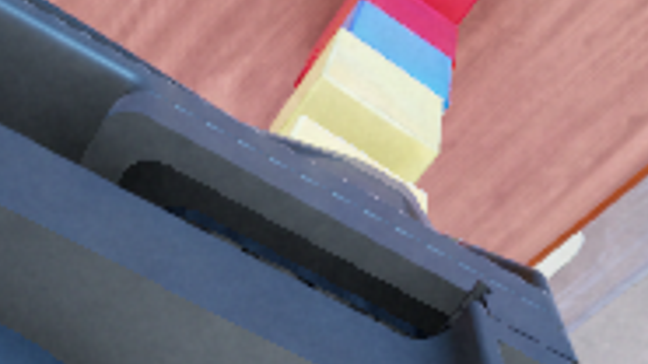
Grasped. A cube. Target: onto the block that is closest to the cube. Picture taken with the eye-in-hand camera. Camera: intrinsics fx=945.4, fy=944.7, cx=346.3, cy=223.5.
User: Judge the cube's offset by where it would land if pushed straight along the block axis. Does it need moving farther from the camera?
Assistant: No.

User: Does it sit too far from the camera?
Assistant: Yes.

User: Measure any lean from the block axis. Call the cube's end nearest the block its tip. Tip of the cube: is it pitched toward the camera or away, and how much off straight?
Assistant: Away, 6°

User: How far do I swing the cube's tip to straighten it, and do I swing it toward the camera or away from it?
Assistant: 6°, toward the camera

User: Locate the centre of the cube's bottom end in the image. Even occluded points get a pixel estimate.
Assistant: (326, 211)

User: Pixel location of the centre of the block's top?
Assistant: (339, 168)

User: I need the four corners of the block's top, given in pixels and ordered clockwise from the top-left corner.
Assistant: (321, 69), (442, 153), (355, 257), (240, 183)

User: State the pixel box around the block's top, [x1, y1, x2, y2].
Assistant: [240, 69, 442, 257]

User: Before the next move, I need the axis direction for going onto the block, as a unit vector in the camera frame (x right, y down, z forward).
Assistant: [0.12, -0.48, 0.87]

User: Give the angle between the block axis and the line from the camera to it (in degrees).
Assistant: 26

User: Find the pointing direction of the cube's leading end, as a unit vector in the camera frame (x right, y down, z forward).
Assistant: [0.10, -0.38, 0.92]

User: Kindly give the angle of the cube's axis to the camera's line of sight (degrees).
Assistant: 23

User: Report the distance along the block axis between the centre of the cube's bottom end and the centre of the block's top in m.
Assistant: 0.0106 m

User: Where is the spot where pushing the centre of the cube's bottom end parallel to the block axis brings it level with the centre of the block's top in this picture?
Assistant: (333, 187)
